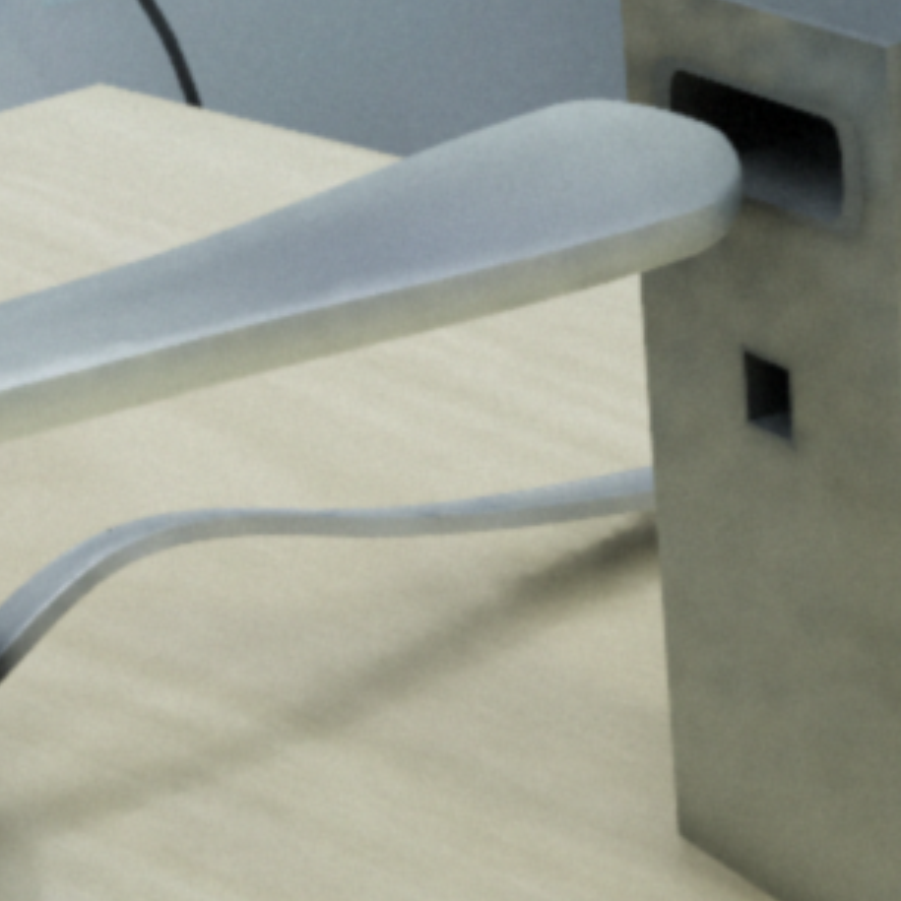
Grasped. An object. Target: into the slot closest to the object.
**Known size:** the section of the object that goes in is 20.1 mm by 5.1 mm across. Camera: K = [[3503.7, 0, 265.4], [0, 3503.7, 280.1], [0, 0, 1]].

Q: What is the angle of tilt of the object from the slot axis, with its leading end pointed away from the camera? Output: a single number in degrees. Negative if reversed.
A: -1.5

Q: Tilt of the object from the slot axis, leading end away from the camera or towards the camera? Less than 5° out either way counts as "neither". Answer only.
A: neither

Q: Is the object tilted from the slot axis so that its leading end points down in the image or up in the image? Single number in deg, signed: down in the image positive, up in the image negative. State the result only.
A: -2.5

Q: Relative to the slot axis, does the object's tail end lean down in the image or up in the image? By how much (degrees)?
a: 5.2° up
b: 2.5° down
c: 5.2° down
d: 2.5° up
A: b

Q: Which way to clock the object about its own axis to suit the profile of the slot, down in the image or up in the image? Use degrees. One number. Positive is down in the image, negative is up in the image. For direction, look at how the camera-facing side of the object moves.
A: -14.2

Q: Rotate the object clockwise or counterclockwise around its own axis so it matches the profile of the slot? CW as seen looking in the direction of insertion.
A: counterclockwise
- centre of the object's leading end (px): [721, 149]
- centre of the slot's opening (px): [753, 146]
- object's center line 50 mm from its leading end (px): [152, 324]
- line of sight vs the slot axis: 57.8°
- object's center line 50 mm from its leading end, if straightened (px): [151, 293]
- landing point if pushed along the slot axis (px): [755, 140]
